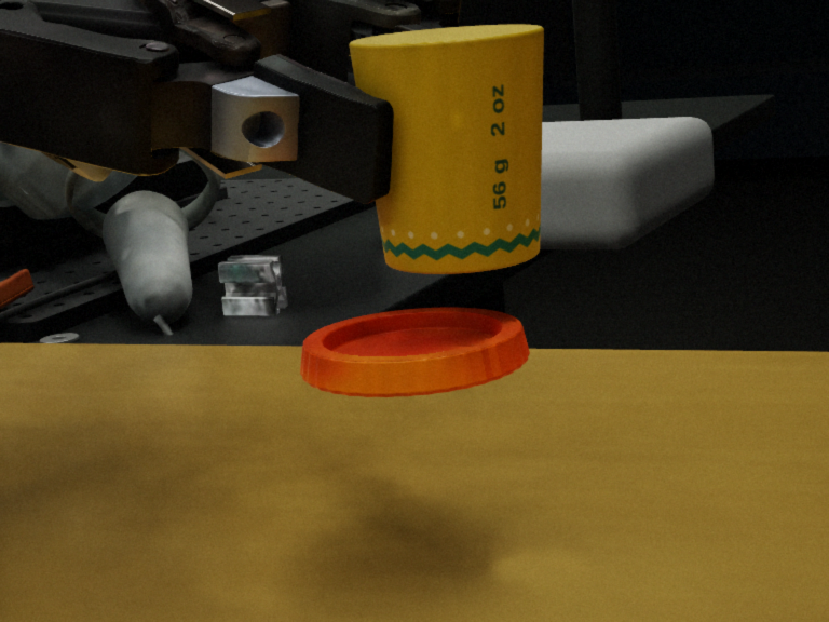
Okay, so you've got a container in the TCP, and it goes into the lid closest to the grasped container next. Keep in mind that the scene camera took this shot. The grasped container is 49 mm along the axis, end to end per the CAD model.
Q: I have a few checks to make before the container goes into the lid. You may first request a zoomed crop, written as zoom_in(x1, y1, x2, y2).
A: zoom_in(240, 10, 700, 470)
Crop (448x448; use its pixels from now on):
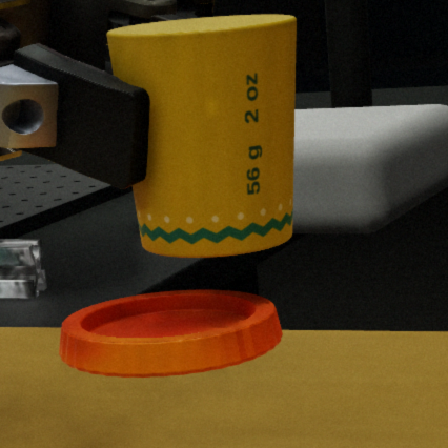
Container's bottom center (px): (217,240)
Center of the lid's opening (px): (168,314)
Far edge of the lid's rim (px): (167,294)
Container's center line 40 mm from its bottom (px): (204,64)
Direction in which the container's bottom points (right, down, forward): [0.08, 0.97, 0.25]
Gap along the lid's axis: 0.0137 m
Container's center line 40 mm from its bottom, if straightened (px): (202,64)
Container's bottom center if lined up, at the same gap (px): (162,254)
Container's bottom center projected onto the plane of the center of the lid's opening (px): (221,298)
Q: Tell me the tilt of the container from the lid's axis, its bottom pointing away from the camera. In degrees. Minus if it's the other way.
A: 1.6
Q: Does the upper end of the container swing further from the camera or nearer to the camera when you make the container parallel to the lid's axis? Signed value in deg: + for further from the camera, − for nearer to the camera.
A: 1.6
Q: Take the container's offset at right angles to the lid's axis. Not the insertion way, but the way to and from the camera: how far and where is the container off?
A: 10.9 mm too far from the camera
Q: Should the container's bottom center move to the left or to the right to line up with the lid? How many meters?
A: Left, 0.0125 m
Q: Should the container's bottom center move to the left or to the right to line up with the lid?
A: Left
